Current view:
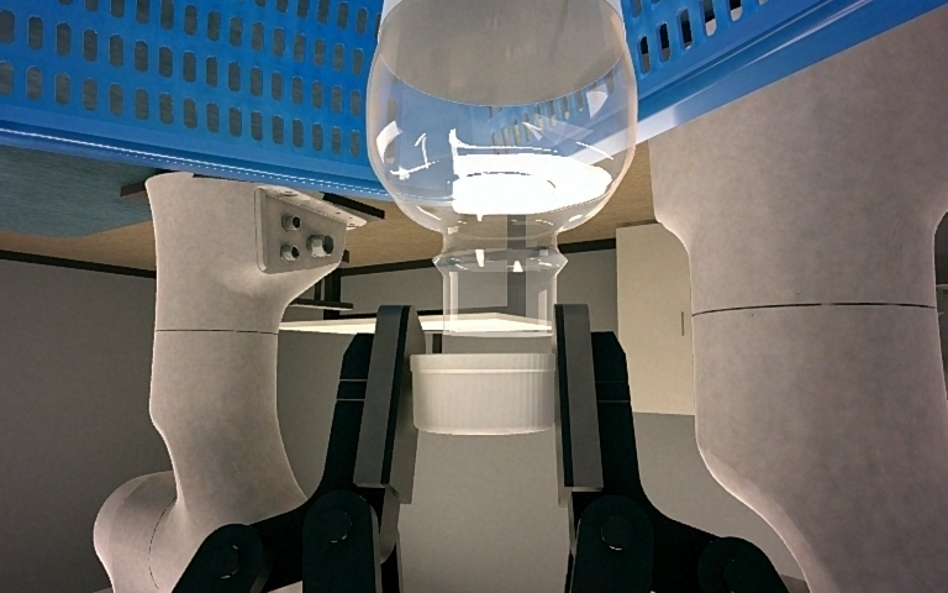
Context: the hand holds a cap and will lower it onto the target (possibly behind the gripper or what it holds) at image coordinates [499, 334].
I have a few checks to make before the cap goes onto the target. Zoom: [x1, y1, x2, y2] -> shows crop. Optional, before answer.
[300, 200, 590, 490]
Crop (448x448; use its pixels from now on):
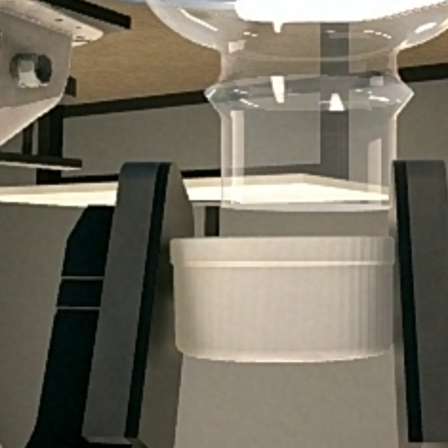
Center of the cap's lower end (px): x=283, y=238
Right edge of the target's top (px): x=396, y=208
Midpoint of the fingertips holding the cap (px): x=285, y=228
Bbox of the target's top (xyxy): [221, 202, 394, 211]
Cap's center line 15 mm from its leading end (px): x=284, y=351
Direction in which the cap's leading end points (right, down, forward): [-0.01, -0.99, 0.12]
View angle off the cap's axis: 89°
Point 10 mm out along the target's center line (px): x=307, y=278
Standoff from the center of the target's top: 4.6 mm
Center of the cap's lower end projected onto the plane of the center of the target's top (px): x=283, y=205
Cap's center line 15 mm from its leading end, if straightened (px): x=282, y=351
